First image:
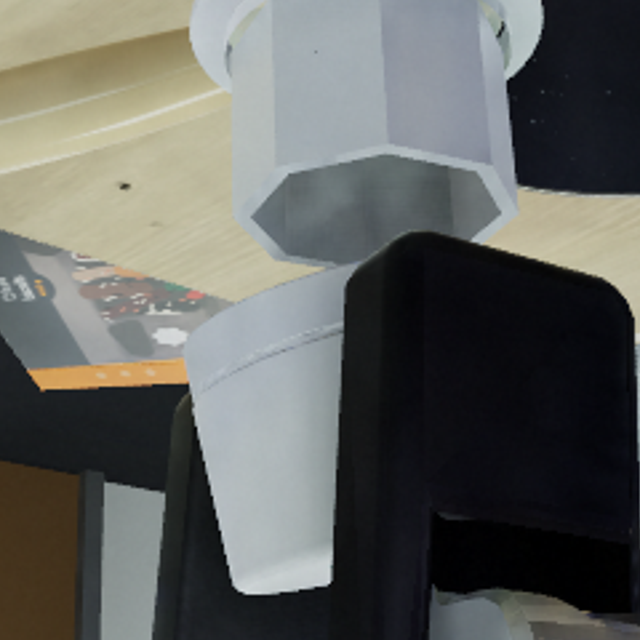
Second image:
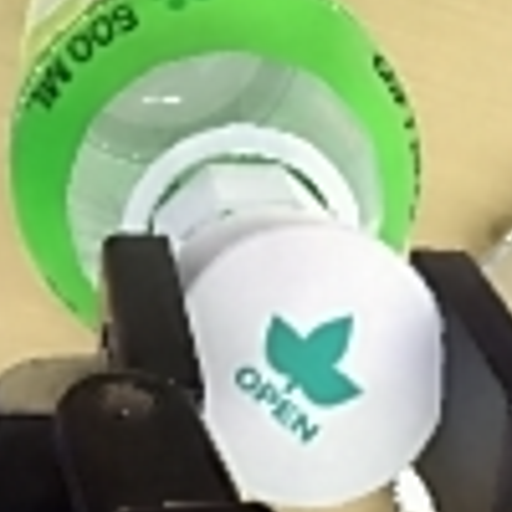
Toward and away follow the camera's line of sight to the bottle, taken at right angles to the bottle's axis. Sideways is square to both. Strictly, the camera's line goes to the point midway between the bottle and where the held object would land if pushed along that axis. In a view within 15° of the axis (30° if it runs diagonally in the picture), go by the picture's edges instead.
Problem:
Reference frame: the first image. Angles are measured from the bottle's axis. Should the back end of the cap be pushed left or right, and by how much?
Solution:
Left, 11°

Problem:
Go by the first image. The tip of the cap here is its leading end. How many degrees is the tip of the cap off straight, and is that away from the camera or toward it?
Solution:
8°, toward the camera

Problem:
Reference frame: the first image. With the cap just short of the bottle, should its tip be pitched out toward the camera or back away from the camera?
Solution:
Back away from the camera

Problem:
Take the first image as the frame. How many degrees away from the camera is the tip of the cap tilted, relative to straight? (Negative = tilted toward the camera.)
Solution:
-8°

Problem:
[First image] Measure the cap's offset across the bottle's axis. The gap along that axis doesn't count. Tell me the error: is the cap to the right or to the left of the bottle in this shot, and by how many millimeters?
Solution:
To the left, 2.2 millimeters

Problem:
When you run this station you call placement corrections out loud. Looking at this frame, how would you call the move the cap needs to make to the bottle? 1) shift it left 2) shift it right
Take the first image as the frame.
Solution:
2

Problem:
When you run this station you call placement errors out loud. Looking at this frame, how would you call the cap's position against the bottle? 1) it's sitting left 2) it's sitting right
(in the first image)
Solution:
1
